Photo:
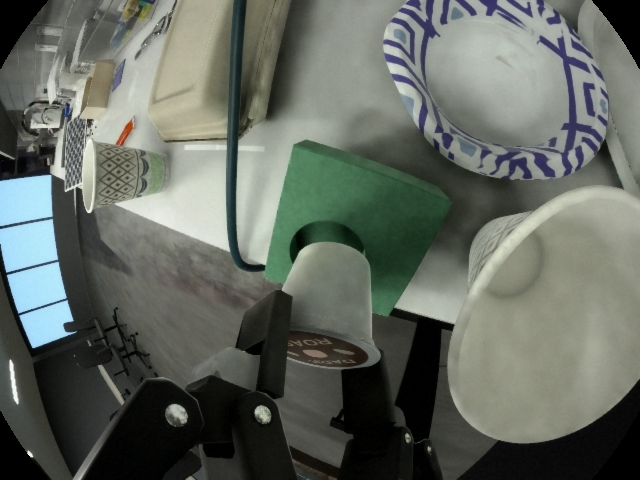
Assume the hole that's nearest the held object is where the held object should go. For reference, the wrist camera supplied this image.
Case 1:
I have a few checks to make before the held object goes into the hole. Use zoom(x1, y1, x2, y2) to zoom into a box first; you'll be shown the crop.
zoom(230, 140, 440, 350)
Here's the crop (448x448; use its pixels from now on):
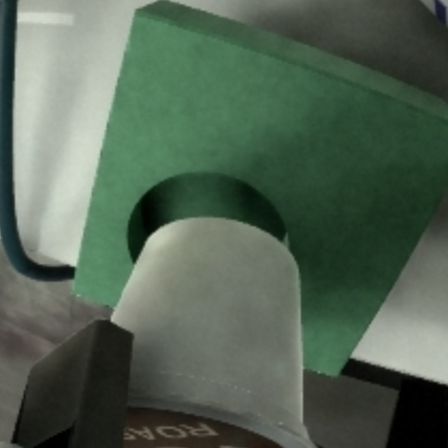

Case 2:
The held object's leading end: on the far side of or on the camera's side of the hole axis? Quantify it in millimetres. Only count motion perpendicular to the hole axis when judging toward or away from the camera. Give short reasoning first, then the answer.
Leading end at (219, 271), hole at (206, 246)
Gap along the axis ≈ 15.5 mm
Pushed straight in, it lands at (226, 237)
Its miss has a component of 13.1 px towards the camera
Scale that way ≈ 3.3 px/mm
Offset = 13.1 / 3.3 = 4.0 mm
Answer: 4.0 mm to the camera's side

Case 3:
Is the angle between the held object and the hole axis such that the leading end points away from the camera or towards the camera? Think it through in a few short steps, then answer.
If it were straight, the held object would be seen about 34° from end-on
It's seen about 53° from end-on
Its back end leans 53 - 34 = 19° away from the camera, so its leading end points towards the camera
Answer: towards
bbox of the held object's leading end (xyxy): [142, 215, 299, 314]
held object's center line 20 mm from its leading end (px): (205, 345)
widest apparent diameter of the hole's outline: 163 px
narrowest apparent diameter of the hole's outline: 137 px
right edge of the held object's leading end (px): (297, 287)
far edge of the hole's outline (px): (192, 309)
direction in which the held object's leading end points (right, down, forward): [0.18, -0.71, 0.68]
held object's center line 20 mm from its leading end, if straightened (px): (209, 325)
